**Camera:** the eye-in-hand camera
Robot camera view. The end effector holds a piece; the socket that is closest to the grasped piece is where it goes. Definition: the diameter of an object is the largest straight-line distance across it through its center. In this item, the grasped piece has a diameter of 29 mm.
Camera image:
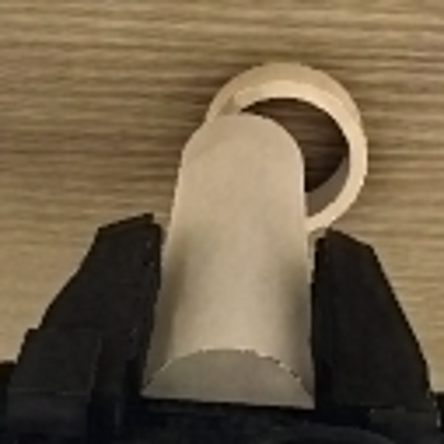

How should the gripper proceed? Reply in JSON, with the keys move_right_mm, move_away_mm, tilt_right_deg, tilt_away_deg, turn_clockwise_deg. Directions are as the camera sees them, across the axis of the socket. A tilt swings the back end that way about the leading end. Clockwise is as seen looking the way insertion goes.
{"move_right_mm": 9.7, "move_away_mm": -0.1, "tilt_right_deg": -1, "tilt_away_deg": -3, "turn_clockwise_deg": 0}
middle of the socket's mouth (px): [282, 161]
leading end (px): [242, 168]
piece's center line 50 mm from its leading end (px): [234, 284]
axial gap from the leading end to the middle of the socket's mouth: 5 mm
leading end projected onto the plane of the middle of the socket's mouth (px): [242, 159]
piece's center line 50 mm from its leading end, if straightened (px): [232, 272]
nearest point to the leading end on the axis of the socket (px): [282, 170]
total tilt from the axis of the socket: 3°
